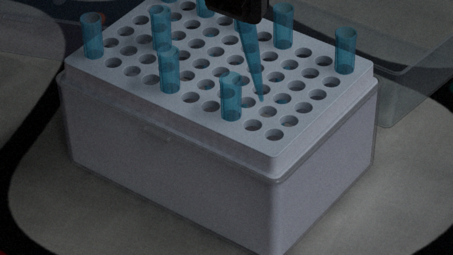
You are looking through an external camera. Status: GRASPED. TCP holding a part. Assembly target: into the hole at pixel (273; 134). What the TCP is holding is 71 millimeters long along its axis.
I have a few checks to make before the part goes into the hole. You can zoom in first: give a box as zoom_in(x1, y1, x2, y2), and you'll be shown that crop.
zoom_in(180, 10, 350, 180)
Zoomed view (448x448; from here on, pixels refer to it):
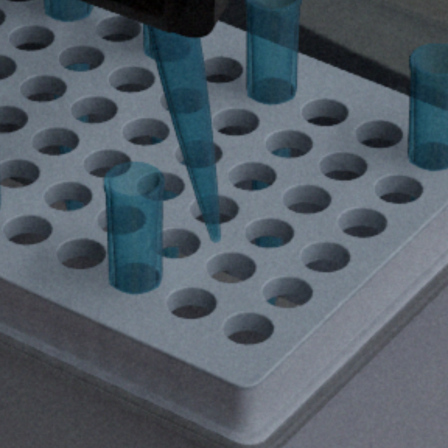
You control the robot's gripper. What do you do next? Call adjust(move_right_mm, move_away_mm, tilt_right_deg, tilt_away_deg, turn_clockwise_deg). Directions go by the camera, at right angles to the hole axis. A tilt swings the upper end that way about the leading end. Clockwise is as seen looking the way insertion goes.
adjust(4.9, -2.6, 7, 12, 0)
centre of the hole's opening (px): (247, 327)
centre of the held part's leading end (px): (215, 238)
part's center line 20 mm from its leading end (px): (198, 151)
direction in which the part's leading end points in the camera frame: [0.15, 0.62, 0.77]
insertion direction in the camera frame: [0.02, 0.77, 0.64]
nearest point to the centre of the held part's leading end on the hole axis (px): (248, 249)
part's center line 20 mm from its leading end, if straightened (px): (216, 130)
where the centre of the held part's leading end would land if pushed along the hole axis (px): (215, 316)
